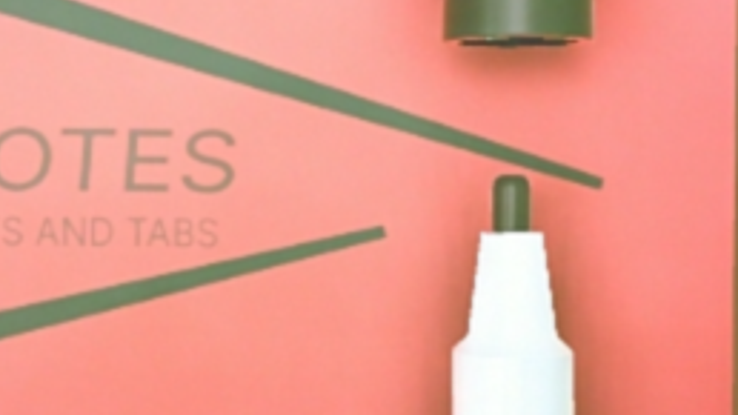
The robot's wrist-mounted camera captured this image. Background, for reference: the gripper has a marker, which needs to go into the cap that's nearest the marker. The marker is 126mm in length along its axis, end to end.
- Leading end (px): (511, 174)
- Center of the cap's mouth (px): (517, 42)
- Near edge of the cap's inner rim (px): (517, 37)
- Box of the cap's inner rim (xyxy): [455, 37, 579, 47]
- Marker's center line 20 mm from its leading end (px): (512, 370)
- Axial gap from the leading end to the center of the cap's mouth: 13.3 mm
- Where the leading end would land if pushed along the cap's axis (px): (512, 44)
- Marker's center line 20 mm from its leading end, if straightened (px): (510, 369)
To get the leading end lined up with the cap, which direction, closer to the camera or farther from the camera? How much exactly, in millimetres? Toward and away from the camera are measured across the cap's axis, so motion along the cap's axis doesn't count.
Unclear from this view: probably between 6.0 mm closer and 9.0 mm farther. I'd look again from closer, or from another side.
